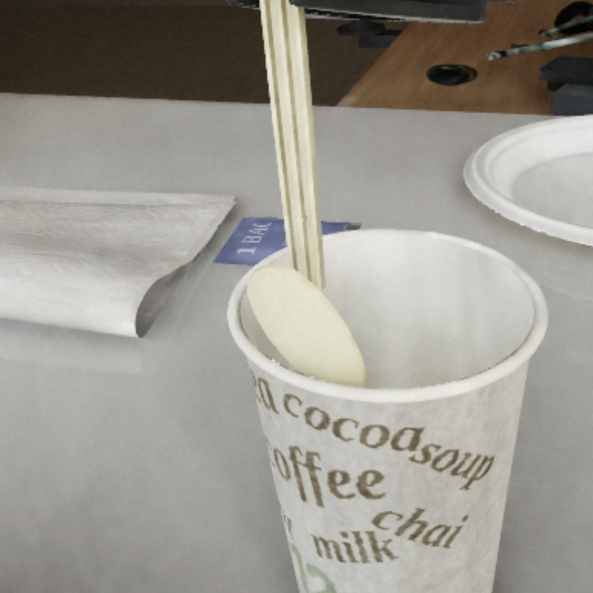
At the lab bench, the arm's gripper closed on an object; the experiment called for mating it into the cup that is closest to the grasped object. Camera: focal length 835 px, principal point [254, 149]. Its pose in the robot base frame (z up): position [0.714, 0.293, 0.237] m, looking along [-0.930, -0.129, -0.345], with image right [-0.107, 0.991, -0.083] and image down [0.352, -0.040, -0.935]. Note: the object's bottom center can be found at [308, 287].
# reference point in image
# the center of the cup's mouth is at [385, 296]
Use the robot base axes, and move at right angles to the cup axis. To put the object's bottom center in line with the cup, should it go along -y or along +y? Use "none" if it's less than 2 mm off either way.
+y
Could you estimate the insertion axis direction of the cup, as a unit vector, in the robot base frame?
[0.00, 0.00, -1.00]
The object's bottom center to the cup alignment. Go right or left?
right
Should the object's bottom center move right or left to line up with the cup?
right
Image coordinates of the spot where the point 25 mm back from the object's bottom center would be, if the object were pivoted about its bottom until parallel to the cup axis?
[303, 205]
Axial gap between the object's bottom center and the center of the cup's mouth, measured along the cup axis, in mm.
5.5 mm
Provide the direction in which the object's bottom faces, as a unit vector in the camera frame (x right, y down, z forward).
[0.11, 0.90, 0.41]
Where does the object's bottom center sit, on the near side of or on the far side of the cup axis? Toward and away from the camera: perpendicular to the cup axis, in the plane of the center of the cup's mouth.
near side
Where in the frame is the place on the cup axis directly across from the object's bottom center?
[385, 279]
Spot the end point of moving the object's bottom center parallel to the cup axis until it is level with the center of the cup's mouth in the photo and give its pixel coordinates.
[309, 304]
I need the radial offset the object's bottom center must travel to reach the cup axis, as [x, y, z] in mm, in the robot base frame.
[-3.5, 21.2, 0.0]
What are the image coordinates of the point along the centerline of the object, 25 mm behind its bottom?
[301, 208]
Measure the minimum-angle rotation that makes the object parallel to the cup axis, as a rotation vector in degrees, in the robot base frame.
[-1, -4, 0]
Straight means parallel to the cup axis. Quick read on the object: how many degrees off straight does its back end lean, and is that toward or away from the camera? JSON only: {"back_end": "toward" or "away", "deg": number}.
{"back_end": "toward", "deg": 4.3}
